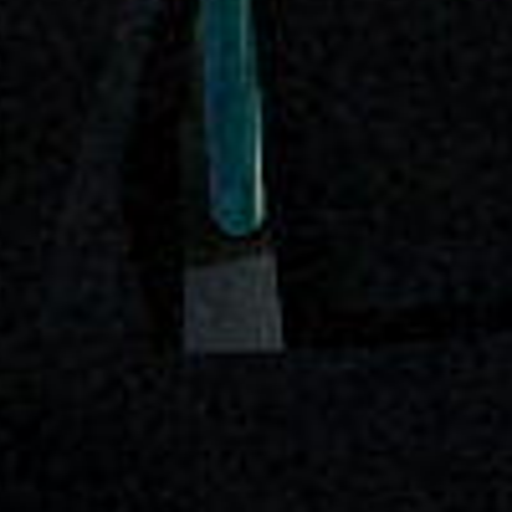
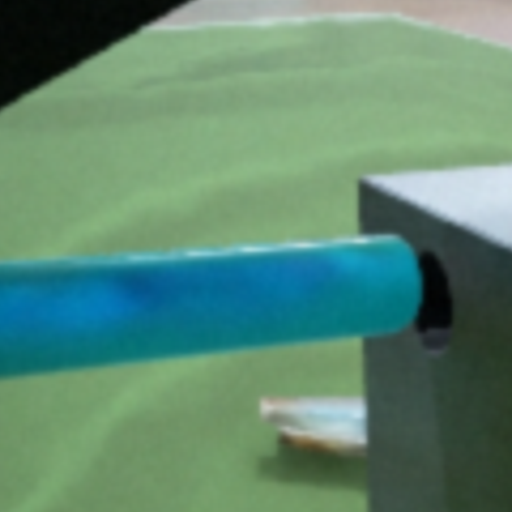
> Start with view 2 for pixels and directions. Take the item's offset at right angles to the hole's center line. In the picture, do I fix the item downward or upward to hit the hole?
Fix it downward in the picture.
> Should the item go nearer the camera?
No
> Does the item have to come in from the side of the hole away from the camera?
No
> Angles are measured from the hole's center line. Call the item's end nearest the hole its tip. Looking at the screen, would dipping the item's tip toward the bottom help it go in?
No
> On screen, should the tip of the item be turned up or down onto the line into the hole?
up
